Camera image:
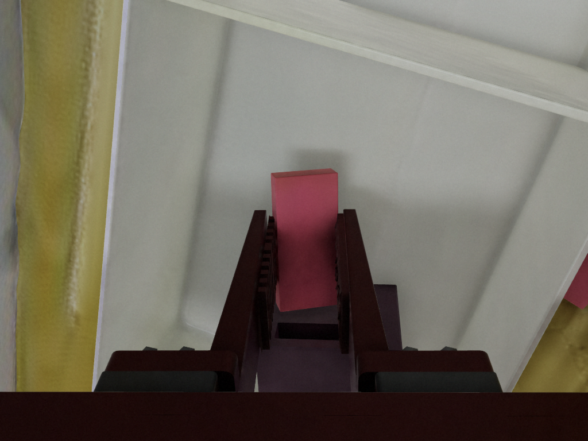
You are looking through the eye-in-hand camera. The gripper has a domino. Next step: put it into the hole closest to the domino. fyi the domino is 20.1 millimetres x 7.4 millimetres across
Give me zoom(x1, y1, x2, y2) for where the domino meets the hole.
zoom(210, 140, 450, 380)
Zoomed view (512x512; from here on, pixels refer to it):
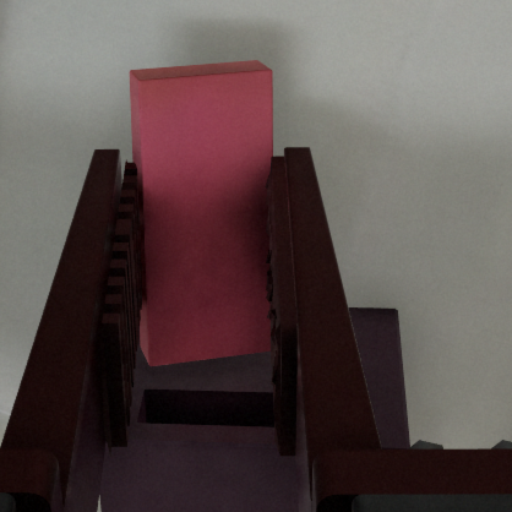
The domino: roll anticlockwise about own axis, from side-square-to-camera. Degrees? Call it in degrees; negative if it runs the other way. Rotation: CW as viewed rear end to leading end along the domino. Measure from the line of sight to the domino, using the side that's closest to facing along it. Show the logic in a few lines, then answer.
Across its leading end, its midline runs from (144, 357) to (267, 341)
Square to the camera, that would run from (143, 350) to (270, 348)
So it's rolled about 14° anticlockwise
=> 14
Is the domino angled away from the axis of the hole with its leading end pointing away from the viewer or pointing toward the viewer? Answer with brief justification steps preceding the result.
If it were straight, the domino would be seen about 57° from end-on
It's seen about 65° from end-on
Its rear end leans 65 - 57 = 8° away from the viewer, so its leading end points toward the viewer
=> Toward
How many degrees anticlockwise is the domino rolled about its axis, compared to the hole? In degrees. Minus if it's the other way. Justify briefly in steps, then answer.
Across its leading end, its midline runs from (144, 357) to (267, 341)
Matched to the hole, that would run from (143, 347) to (270, 351)
So it's rolled about 20° anticlockwise
=> 20
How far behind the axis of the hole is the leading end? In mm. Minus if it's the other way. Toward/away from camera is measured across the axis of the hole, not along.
3.0
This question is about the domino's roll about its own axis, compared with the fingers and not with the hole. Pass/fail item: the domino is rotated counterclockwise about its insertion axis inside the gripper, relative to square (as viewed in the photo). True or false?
True
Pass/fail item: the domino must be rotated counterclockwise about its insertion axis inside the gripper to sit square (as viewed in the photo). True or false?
False
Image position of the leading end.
(206, 349)
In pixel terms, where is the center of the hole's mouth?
(208, 407)
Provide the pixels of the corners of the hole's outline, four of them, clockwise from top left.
(144, 388), (279, 392), (277, 427), (136, 422)
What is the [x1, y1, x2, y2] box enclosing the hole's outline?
[136, 388, 279, 427]
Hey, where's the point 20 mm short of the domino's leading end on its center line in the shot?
(204, 230)
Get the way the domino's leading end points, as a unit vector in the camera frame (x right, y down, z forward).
[0.03, 0.95, 0.30]
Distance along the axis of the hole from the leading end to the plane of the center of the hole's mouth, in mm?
8.9 mm
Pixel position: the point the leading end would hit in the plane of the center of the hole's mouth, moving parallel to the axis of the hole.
(208, 396)
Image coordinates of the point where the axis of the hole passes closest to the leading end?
(207, 359)
